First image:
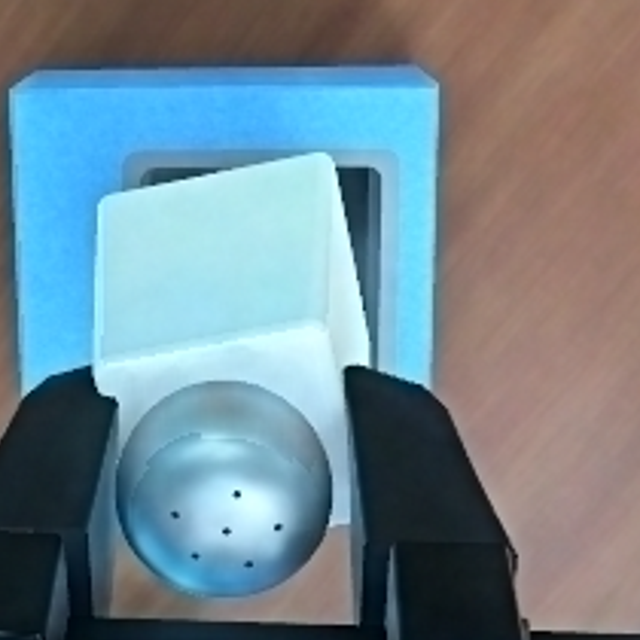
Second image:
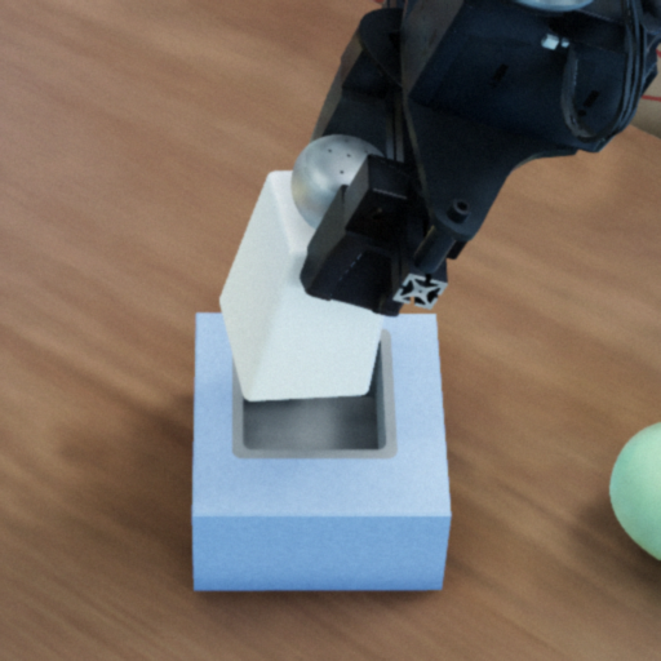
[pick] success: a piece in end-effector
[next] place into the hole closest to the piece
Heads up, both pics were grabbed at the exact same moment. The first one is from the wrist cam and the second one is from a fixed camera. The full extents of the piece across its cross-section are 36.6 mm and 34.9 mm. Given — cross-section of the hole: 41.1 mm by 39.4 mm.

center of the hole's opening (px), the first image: (260, 279)
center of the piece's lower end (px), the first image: (236, 274)
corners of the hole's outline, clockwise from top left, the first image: (139, 168), (382, 165), (377, 388), (144, 388)
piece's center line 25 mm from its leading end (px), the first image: (234, 343)
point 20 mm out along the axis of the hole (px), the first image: (261, 308)
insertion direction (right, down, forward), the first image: [0.06, -0.24, 0.97]
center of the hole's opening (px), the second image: (313, 391)
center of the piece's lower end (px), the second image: (292, 347)
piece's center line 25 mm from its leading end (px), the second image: (310, 286)
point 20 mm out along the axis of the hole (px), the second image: (315, 345)
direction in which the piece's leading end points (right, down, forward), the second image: [-0.20, 0.64, 0.74]
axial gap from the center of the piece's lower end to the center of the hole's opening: 24 mm
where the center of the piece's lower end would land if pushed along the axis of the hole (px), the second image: (290, 402)
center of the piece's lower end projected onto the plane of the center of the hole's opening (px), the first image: (237, 243)

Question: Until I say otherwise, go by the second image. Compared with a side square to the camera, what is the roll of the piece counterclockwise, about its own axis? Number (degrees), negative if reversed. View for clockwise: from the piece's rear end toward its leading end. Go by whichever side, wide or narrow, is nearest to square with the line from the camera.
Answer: 25

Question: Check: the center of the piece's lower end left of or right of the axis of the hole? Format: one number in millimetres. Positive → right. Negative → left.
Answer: -6

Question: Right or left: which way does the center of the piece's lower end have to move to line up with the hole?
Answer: right

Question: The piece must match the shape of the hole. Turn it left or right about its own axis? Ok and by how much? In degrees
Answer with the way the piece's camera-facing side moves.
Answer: left, 12°

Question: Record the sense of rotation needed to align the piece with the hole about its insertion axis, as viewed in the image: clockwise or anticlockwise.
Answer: clockwise

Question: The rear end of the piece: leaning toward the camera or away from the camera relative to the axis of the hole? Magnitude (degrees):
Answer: 0°

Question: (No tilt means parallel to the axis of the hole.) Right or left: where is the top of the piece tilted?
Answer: right

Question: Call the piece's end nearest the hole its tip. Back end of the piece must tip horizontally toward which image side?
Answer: Left

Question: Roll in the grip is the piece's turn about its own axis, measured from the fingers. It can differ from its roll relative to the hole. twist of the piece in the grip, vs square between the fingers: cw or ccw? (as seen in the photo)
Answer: ccw

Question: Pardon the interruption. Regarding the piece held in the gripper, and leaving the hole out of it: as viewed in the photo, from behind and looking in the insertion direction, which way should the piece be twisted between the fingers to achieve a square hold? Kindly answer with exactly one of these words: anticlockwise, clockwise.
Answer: clockwise

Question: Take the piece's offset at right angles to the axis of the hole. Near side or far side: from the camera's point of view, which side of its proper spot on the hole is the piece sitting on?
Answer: Near side

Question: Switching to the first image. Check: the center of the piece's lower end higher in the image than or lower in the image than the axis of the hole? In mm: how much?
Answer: higher, 6 mm

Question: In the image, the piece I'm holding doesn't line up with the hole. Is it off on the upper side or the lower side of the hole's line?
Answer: upper
